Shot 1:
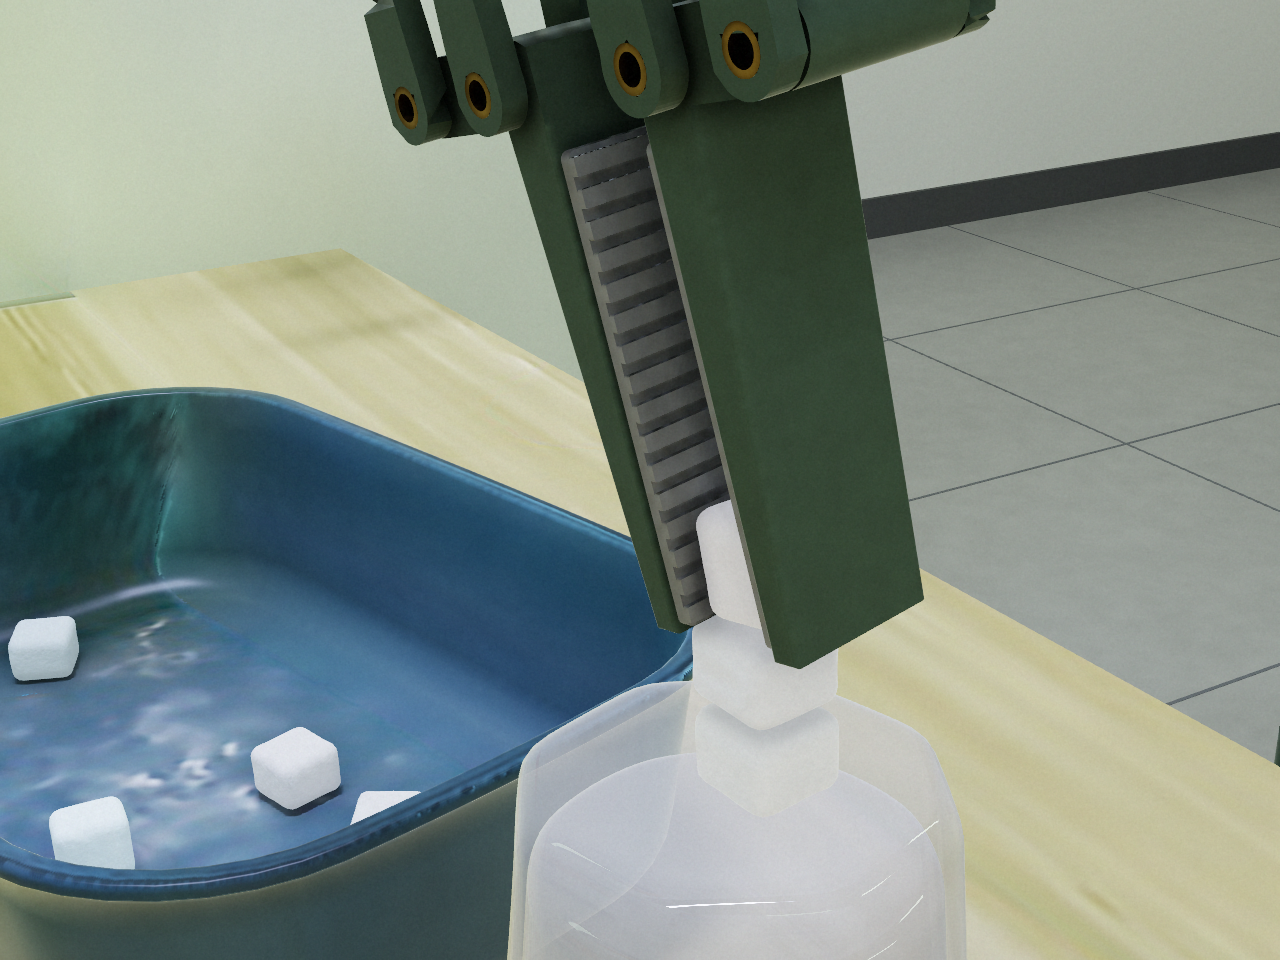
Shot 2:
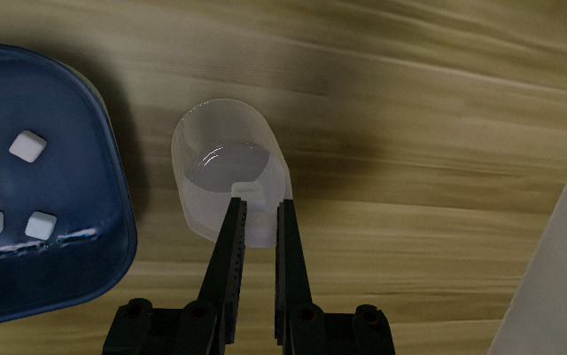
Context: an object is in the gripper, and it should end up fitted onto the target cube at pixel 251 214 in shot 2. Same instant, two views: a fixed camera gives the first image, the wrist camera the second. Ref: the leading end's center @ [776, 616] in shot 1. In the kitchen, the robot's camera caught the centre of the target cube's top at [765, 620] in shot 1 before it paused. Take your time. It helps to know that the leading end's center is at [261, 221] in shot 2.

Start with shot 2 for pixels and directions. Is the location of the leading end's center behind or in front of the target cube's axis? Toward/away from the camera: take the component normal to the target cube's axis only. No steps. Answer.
Behind
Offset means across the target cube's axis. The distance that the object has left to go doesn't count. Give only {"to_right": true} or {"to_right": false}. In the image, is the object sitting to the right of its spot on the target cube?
{"to_right": true}
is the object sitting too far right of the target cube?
yes
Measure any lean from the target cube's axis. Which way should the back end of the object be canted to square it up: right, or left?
It should be canted right.
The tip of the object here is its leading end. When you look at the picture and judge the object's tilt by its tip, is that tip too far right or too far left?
The tip is too far right.
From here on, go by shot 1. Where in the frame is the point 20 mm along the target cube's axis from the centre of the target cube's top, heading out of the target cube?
[766, 490]
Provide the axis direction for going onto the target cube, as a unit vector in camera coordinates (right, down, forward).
[0.02, 0.92, 0.39]
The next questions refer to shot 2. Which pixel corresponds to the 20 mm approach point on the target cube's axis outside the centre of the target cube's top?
[257, 234]
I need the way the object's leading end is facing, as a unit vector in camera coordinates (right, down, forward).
[-0.01, -0.41, 0.91]
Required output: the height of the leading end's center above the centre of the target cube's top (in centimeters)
0.34
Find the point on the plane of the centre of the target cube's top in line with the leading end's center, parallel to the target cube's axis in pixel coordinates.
[260, 217]
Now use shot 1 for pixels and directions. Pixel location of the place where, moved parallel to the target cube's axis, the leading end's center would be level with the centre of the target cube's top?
[776, 638]
